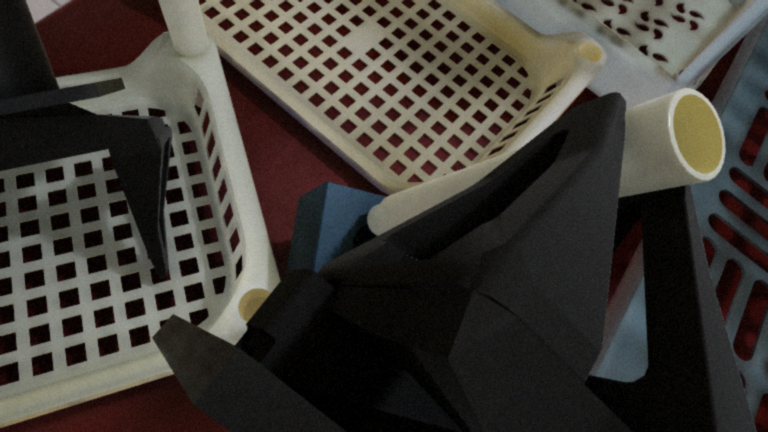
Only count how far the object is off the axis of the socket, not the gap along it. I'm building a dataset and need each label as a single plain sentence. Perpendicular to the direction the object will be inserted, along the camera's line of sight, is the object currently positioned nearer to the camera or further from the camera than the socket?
It is positioned further from the camera.
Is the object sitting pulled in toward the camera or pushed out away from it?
Pushed out away from the camera, 6.2 mm.
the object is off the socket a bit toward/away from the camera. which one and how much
away, 6.2 mm
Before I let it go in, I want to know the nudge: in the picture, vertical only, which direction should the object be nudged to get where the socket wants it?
Down
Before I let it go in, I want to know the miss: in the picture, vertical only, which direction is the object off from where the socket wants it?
Up
